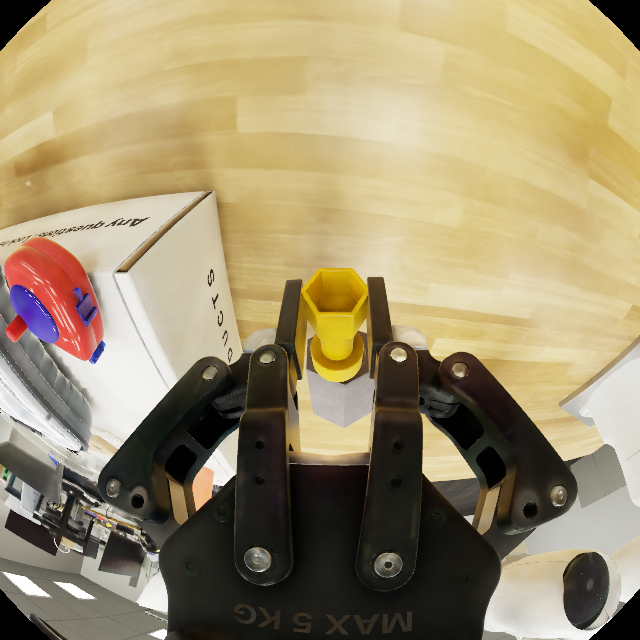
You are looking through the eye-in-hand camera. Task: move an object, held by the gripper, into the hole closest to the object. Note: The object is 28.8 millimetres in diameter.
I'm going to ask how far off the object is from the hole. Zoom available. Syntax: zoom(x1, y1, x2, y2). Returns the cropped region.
zoom(190, 220, 430, 460)
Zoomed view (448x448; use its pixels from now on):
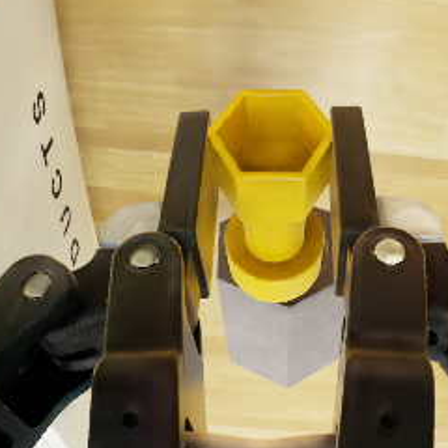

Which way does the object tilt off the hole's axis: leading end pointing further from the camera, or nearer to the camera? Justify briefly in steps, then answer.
If it were straight, the object would be seen about 40° from end-on
It's seen about 25° from end-on
Its rear end leans 40 - 25 = 15° nearer to the camera, so its leading end points further from the camera
So: Further

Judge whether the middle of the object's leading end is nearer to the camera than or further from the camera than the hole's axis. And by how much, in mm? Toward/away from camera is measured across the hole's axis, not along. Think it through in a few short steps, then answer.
Leading end at x=275, y=260, hole at x=284, y=246
Gap along the axis ≈ 7.3 mm
Pushed straight in, it lands at x=275, y=275
Its miss has a component of 28.6 px nearer to the camera
Scale that way ≈ 2.28 px/mm
Offset = 28.6 / 2.28 = 12.5 mm
So: 12.5 mm nearer

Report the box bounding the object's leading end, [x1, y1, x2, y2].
[229, 220, 320, 303]

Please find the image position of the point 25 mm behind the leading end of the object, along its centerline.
x=274, y=222

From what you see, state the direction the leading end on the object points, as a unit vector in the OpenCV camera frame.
[0.06, 0.54, 0.84]

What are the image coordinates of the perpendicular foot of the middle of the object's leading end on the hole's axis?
x=284, y=231
